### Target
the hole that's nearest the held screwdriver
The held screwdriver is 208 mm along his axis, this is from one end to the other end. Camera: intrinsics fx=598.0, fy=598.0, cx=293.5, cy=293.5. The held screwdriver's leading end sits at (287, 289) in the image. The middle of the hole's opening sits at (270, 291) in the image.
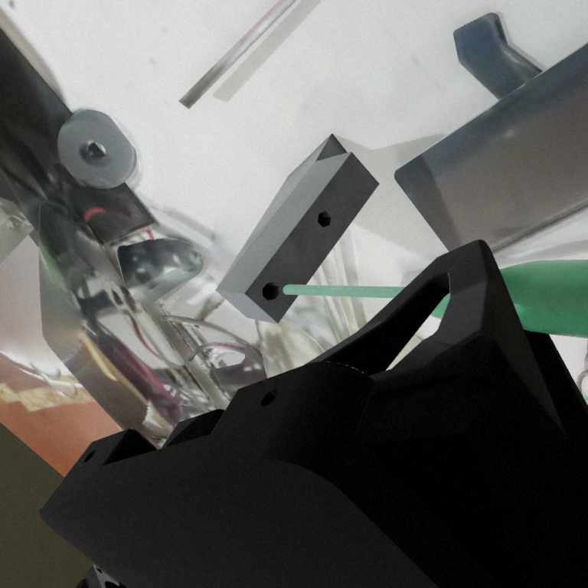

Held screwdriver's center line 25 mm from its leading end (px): (306, 290)
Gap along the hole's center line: 16.9 mm
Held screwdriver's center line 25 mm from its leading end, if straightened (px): (313, 291)
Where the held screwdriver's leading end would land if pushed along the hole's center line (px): (272, 287)
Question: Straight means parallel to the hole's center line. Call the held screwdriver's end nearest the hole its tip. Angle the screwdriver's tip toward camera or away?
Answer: toward
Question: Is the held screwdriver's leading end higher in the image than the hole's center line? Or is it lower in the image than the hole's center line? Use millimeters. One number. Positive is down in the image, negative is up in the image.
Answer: -1.7
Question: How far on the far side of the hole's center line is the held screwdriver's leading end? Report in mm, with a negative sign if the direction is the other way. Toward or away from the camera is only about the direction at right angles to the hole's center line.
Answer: 0.5
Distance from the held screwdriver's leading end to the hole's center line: 1.7 mm
